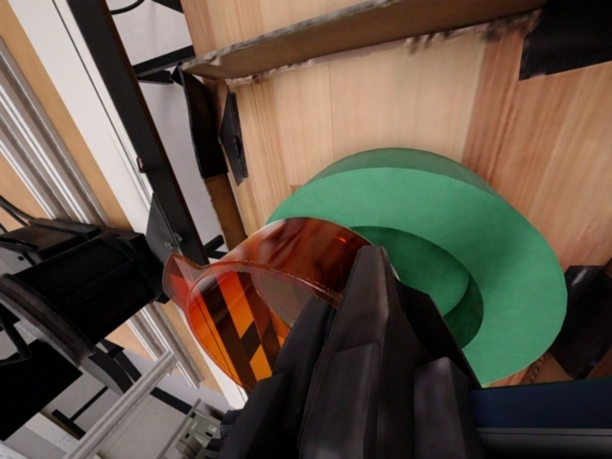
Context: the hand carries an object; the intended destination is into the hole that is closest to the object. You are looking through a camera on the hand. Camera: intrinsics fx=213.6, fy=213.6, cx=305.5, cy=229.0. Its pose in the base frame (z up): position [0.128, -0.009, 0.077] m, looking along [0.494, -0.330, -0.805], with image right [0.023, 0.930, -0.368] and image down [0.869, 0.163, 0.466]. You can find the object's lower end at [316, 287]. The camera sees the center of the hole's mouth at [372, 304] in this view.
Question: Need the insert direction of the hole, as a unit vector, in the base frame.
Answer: [0.00, 0.00, -1.00]
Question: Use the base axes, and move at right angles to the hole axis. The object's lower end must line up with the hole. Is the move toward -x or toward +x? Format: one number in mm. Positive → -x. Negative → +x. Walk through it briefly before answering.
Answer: Move to the right ≈ 27.2 mm, along [0.15, 0.99, 0.00]
Move away from the viewer ≈ -0.4 mm, along [0.99, -0.15, 0.00]
x: 27.2 × 0.15 + -0.4 × 0.99 = 3.7 mm
Answer: -3.7
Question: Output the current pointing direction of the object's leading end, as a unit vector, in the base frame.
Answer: [0.00, -0.01, -1.00]
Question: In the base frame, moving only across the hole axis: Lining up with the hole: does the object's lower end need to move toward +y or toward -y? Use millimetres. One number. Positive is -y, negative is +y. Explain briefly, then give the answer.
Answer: Move to the right ≈ 27.2 mm, along [0.15, 0.99, 0.00]
Move away from the viewer ≈ -0.4 mm, along [0.99, -0.15, 0.00]
y: 27.2 × 0.99 + -0.4 × -0.15 = 27.0 mm
Answer: -27.0
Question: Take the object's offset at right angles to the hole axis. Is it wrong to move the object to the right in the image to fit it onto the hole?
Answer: No
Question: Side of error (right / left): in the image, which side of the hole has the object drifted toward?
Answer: Left
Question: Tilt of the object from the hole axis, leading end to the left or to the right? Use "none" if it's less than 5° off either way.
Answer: none
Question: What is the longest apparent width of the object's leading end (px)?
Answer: 163
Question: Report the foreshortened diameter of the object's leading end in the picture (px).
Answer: 113
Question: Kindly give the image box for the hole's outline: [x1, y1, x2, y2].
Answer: [292, 226, 483, 363]
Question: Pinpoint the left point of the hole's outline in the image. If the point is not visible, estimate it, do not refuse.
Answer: [292, 274]
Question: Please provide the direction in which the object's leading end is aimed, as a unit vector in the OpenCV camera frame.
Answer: [0.36, -0.47, 0.81]
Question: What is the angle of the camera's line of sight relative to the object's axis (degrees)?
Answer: 48
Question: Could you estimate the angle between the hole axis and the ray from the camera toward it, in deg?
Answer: 47
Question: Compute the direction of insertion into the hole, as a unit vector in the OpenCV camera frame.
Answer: [0.37, -0.47, 0.80]
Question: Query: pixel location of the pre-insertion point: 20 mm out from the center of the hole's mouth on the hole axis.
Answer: [366, 342]
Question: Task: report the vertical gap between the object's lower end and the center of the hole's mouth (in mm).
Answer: 2.2
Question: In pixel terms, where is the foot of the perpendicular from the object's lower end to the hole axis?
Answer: [372, 307]
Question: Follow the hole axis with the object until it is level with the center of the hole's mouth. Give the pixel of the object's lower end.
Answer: [317, 284]
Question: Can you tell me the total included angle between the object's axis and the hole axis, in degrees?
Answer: 0
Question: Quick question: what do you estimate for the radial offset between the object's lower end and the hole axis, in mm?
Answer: 27.2
